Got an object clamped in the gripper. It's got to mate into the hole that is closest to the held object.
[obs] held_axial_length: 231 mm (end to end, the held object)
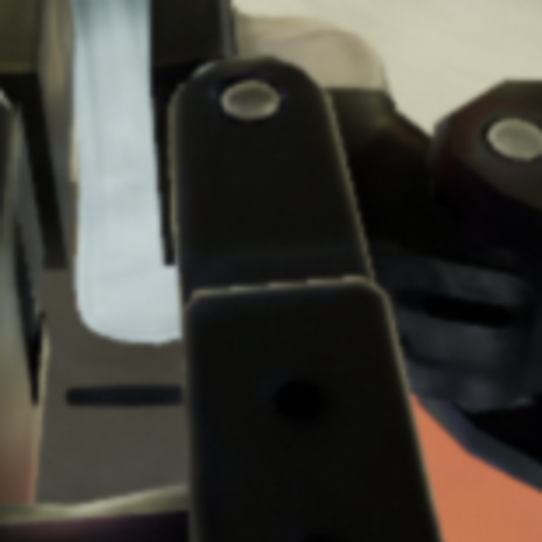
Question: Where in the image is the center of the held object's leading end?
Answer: (157, 335)
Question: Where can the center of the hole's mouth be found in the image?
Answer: (131, 396)
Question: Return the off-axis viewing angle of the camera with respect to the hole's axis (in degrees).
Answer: 30°
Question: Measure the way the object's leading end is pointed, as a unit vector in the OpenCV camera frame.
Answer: [0.01, 0.69, 0.73]
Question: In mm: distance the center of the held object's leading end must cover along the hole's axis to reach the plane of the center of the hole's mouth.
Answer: 30.1 mm
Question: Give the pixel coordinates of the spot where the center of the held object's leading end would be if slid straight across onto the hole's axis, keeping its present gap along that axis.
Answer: (147, 290)
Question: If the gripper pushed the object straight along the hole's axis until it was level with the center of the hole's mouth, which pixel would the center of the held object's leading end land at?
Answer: (139, 440)
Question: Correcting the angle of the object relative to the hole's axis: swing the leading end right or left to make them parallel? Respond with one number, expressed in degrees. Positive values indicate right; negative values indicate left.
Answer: -8
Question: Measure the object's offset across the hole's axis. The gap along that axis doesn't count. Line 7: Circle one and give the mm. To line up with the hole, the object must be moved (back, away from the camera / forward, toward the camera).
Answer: Back, away from the camera, 7.5 mm
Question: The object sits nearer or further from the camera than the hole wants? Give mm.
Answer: Nearer, 7.5 mm.
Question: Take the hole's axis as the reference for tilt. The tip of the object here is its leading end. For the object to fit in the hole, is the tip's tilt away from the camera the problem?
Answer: Yes
